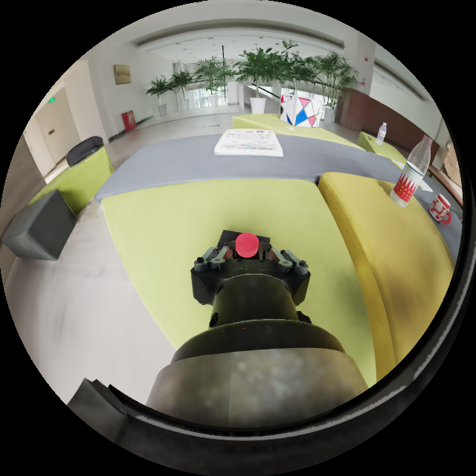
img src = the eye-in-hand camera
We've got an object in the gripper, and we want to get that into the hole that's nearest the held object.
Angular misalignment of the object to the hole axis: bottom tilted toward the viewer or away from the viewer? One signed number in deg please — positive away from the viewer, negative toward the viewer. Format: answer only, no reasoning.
+5
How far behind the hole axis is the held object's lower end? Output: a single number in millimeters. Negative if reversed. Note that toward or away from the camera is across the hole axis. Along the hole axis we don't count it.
-3
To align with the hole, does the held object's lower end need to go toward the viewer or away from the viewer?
Away
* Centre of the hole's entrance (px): (246, 247)
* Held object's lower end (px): (246, 248)
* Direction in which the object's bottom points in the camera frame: [0.02, 0.55, 0.84]
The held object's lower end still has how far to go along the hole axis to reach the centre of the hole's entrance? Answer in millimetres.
Hard to tell at this size: probably 0 to 12 mm. A closer look would settle it.
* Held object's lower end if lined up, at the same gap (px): (246, 246)
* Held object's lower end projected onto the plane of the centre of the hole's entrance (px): (246, 249)
